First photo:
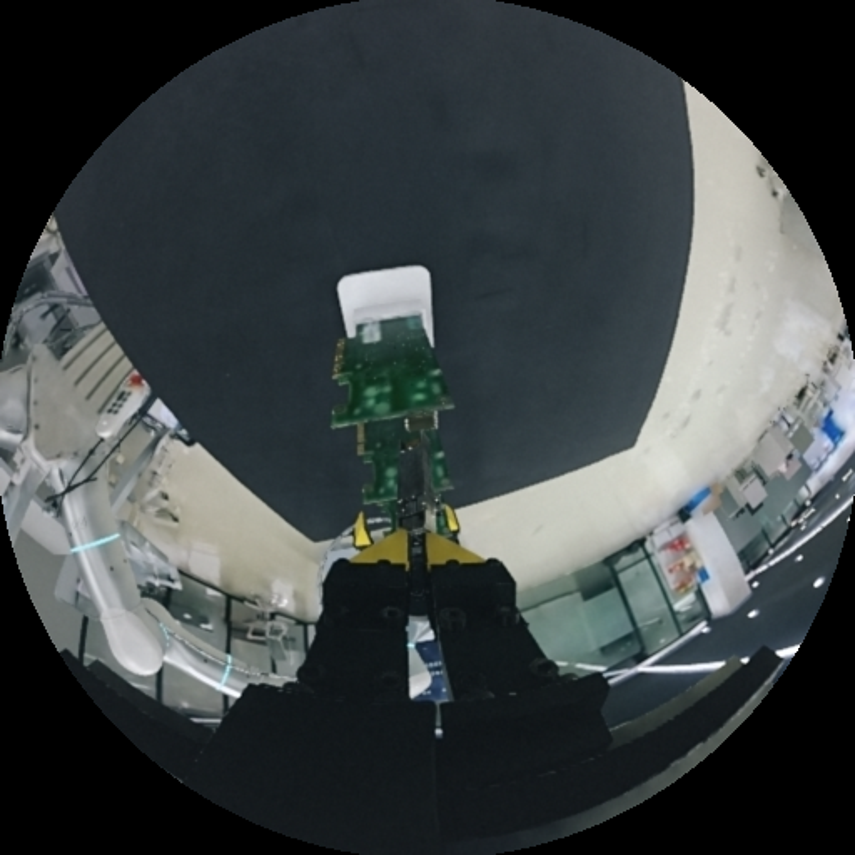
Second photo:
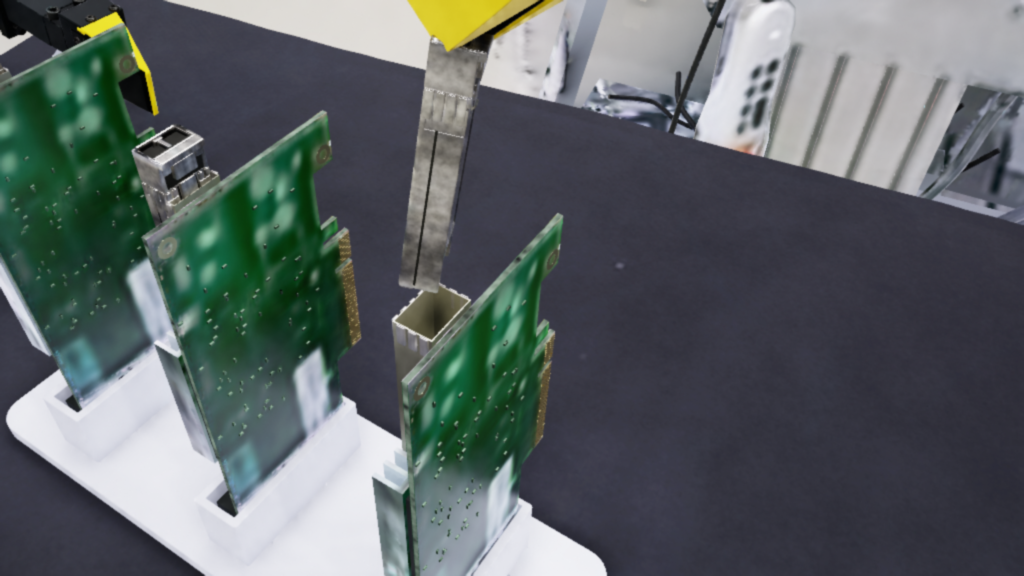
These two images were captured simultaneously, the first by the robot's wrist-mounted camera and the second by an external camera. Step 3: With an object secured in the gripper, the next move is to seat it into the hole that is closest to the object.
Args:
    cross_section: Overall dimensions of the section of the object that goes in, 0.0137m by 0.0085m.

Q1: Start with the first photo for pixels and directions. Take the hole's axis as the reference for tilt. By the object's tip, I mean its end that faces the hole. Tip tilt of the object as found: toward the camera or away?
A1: As found, the tip is tilted 5° away from the camera.

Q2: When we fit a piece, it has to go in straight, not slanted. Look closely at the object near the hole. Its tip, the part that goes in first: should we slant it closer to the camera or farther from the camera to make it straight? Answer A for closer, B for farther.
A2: A

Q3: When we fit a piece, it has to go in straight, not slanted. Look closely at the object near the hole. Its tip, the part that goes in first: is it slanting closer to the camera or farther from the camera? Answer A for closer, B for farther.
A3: B

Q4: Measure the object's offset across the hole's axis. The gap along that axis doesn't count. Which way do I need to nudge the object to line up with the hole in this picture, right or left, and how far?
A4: Right, 5.1 mm

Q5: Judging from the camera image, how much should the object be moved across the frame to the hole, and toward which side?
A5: 5.1 mm toward the right

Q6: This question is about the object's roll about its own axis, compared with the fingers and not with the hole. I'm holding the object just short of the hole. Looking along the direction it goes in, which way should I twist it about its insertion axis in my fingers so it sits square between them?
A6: Clockwise

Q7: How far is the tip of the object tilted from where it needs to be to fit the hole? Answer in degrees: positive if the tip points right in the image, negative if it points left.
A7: +7°

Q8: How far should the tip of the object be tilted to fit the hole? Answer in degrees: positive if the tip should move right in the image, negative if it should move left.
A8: -7°

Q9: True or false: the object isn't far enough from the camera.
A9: False

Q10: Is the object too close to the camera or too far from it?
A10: Too far

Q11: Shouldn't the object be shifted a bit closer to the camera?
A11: Yes

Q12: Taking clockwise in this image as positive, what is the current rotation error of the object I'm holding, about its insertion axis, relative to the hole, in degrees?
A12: -24°
